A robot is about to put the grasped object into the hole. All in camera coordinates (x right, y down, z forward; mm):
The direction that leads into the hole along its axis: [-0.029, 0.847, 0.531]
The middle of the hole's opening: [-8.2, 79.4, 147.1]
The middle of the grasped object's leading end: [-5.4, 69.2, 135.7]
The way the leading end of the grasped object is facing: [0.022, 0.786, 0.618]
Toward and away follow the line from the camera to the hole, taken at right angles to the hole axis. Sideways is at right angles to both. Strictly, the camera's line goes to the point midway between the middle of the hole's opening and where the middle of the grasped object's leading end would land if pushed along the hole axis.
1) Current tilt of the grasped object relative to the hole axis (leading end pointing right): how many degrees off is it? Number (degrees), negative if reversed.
+3.1

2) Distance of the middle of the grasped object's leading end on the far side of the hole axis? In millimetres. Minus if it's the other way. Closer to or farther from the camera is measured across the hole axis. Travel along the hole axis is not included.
-4.4

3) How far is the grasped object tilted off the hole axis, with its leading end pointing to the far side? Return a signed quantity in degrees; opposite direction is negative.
+6.0

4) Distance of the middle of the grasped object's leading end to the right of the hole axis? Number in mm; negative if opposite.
+2.2
